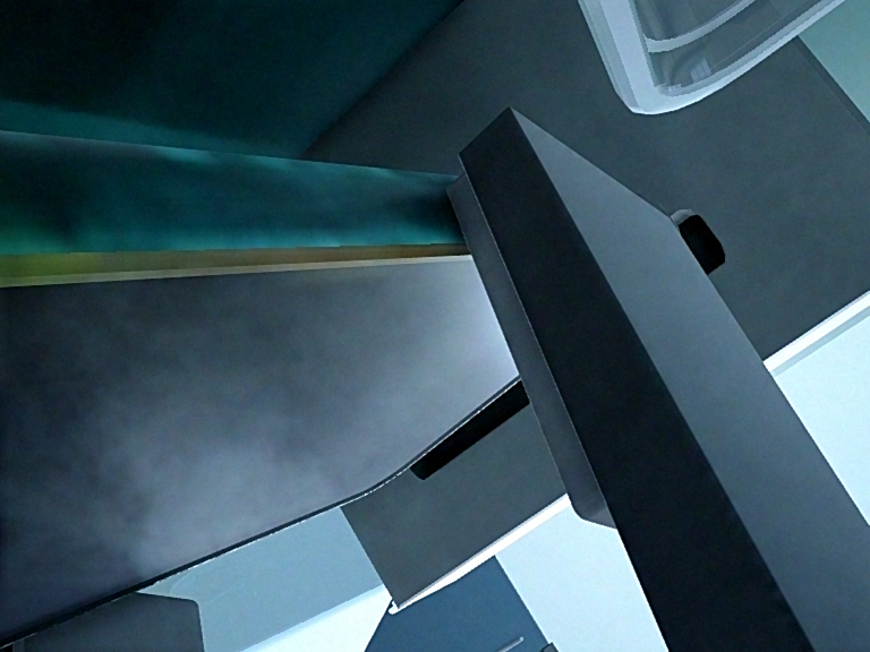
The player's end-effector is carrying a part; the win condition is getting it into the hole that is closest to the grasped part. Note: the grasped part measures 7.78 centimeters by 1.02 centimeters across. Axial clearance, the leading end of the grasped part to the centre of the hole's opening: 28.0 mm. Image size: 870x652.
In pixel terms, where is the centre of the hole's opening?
[545, 351]
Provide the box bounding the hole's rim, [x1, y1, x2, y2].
[387, 201, 731, 483]
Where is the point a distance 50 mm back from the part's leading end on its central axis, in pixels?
[353, 394]
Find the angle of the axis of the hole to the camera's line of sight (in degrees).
21 degrees
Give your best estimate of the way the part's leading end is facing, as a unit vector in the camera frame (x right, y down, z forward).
[0.48, -0.08, 0.87]
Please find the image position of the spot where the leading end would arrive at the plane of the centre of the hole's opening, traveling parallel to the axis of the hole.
[563, 351]
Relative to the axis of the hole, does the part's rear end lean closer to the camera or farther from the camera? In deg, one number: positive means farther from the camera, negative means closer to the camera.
3
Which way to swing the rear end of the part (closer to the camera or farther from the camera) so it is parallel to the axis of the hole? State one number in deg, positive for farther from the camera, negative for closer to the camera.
-3
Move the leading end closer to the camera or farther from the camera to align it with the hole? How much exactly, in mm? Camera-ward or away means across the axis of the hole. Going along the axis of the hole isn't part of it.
Farther, 3.9 mm
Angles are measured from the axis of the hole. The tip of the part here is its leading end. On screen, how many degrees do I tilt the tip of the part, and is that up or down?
5°, down
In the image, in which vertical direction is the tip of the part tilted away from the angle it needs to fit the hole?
Up
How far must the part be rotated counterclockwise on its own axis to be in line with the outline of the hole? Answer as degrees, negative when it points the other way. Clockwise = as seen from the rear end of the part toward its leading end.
-1
